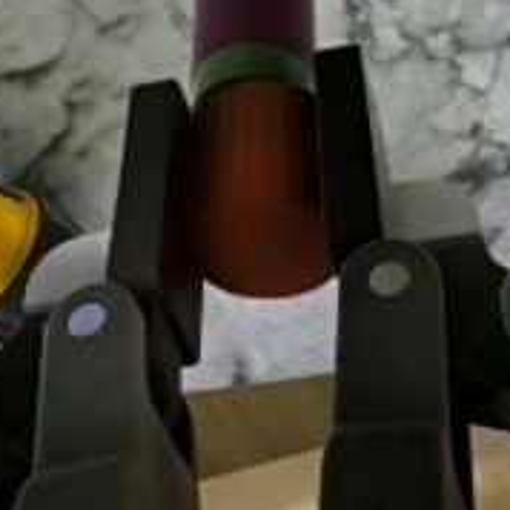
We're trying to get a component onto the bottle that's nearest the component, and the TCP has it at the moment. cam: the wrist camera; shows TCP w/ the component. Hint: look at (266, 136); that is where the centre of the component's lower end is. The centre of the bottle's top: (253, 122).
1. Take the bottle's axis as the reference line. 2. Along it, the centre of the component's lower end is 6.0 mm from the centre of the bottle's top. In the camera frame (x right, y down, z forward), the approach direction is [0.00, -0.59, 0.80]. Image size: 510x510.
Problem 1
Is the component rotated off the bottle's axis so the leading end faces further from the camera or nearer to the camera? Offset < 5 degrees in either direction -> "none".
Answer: none
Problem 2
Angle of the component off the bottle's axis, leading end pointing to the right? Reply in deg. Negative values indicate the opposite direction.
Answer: 0
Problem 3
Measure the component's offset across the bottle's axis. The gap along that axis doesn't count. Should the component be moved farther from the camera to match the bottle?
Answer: Yes
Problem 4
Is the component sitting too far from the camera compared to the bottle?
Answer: No
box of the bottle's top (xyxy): [189, 74, 317, 167]
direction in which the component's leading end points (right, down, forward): [0.00, -0.61, 0.80]
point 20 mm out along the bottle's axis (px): (253, 219)
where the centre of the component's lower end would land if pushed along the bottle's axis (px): (266, 109)
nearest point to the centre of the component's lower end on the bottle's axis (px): (253, 149)
